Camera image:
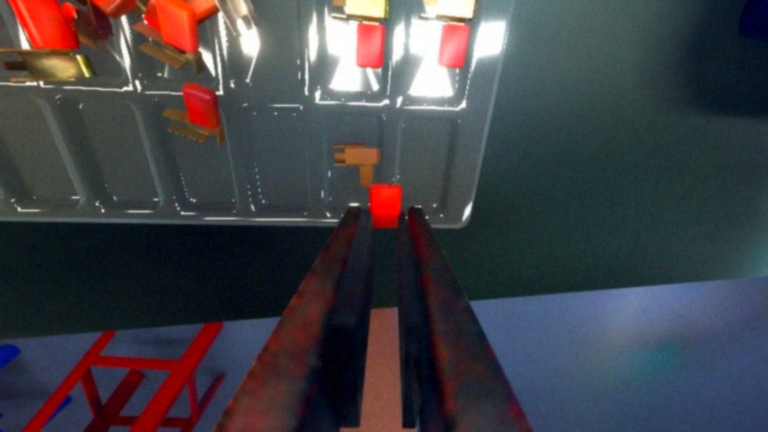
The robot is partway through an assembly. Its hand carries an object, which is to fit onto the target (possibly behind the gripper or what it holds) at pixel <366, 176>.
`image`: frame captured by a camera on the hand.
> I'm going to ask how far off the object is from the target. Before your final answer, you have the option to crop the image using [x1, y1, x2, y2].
[330, 140, 430, 240]
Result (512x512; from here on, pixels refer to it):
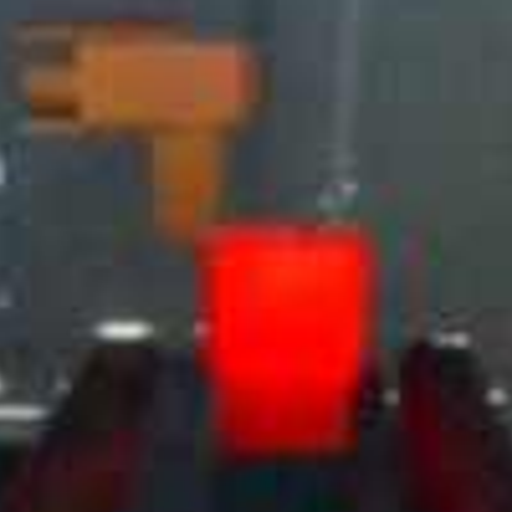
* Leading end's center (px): (282, 324)
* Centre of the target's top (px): (185, 184)
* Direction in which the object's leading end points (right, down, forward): [0.02, -0.38, 0.92]
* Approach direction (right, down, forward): [-0.08, -0.42, 0.90]
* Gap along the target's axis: 26.1 mm
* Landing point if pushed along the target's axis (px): (250, 183)
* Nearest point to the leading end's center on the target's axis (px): (197, 326)
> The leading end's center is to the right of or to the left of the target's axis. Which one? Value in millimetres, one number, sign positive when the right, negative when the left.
+4.4
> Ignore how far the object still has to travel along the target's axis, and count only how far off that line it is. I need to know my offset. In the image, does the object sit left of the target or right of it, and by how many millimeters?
Right of it, 4.4 mm
